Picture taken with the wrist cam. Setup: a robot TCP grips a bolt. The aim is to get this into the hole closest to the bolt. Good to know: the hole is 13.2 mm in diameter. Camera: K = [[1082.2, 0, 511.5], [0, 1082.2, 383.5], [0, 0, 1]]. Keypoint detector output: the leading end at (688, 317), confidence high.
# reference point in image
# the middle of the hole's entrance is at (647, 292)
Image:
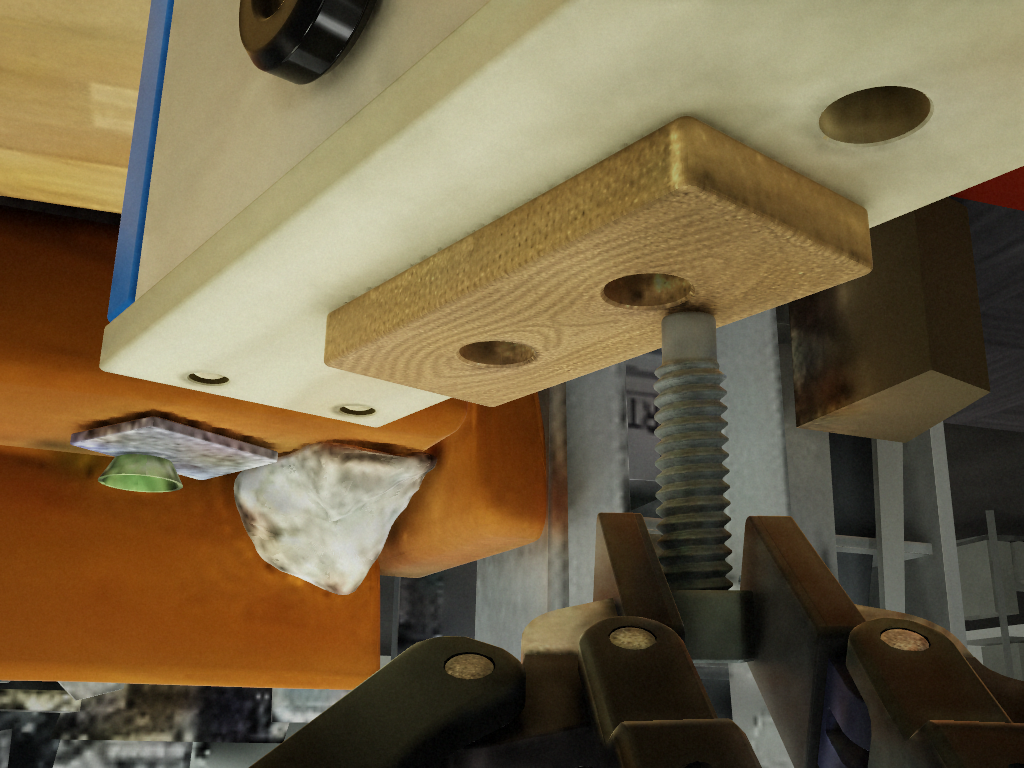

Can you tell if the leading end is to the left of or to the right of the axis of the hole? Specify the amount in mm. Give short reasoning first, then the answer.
Leading end at (688, 317), hole at (647, 292)
Gap along the axis ≈ 0.7 mm
Pushed straight in, it lands at (688, 312)
Its miss has a component of 39.9 px to the right
Scale that way ≈ 6.57 px/mm
Offset = 39.9 / 6.57 = 6.1 mm
Answer: 6.1 mm right
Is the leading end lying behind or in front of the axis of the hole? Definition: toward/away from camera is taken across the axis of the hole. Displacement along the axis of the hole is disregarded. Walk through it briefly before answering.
Leading end at (688, 317), hole at (647, 292)
Gap along the axis ≈ 0.7 mm
Pushed straight in, it lands at (688, 312)
Its miss has a component of 22.2 px away from the viewer
Scale that way ≈ 2.49 px/mm
Offset = 22.2 / 2.49 = 8.9 mm
Answer: behind
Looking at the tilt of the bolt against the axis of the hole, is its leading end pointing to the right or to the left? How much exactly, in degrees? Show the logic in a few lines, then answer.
Leading end at (688, 317)
50 mm back along its center line: (696, 644)
If it were straight, that would be at (702, 643)
The difference has a component of 5.1 px to the left
At about 6.97 px/mm, that's 5.1 / 6.97 = 0.7 mm
Its back end leans asin(0.7 / 50) = 1° that way, so its leading end points to the right
Answer: 1 deg right
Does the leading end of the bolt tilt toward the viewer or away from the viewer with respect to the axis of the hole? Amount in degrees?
7 deg toward
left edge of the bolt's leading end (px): (661, 318)
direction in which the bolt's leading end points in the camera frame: [0.01, -0.98, 0.19]
